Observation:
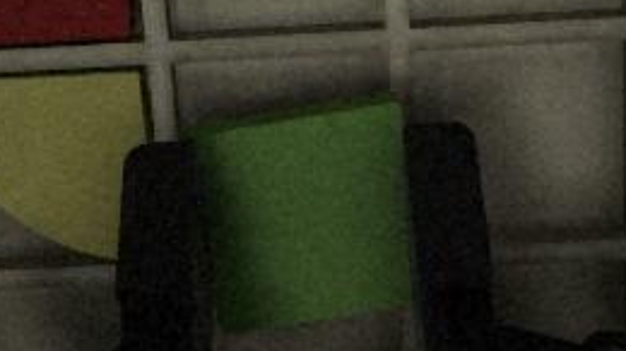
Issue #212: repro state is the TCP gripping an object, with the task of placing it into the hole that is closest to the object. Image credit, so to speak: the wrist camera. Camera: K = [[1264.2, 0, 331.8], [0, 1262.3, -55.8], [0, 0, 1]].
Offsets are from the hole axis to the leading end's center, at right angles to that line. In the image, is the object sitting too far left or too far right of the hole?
Right
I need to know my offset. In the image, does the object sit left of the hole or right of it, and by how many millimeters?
Right of it, 3.1 mm
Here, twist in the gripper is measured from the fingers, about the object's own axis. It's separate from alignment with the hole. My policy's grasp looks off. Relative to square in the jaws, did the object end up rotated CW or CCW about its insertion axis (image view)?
CCW
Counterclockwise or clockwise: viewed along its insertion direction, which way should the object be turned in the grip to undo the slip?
It should be turned clockwise in the grip.
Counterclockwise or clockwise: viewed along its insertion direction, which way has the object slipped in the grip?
It has slipped counterclockwise in the grip.
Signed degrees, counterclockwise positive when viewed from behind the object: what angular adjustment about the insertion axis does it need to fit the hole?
-6.8
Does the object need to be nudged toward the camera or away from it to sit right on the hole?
Toward it
